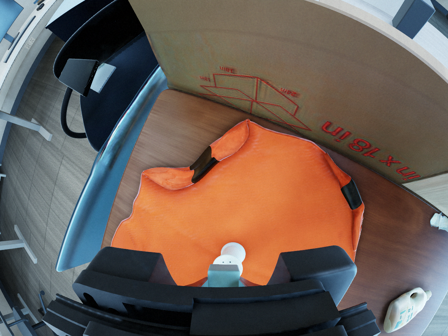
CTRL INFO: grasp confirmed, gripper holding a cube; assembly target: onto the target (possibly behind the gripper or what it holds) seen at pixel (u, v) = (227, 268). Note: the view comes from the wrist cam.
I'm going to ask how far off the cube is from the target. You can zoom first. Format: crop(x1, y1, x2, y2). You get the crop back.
crop(180, 230, 280, 330)
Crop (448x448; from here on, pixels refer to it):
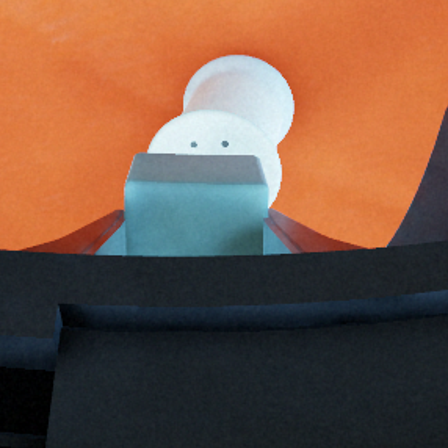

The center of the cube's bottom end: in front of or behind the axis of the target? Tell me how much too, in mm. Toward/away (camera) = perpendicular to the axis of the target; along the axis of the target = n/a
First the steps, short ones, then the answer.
Leading end at (195, 209), target at (211, 173)
Gap along the axis ≈ 20.2 mm
Pushed straight on, it lands at (210, 171)
Its miss has a component of 1.5 px toward the viewer
Scale that way ≈ 4.16 px/mm
Offset = 1.5 / 4.16 = 0.4 mm
Final answer: In front, 0.4 mm

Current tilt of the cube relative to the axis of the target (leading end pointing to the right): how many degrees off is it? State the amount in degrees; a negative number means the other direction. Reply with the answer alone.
-6

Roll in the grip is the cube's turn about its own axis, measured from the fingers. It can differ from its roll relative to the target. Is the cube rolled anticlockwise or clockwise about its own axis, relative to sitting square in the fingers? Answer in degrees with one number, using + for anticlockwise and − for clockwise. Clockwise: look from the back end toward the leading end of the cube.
-2

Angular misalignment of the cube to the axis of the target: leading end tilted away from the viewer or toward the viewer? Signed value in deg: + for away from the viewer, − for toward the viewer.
10

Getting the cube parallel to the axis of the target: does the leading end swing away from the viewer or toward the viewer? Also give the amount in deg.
Toward, 10°
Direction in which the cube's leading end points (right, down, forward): [0.00, 0.26, 0.97]
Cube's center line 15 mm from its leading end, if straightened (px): (181, 242)
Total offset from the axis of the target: 0.5 mm
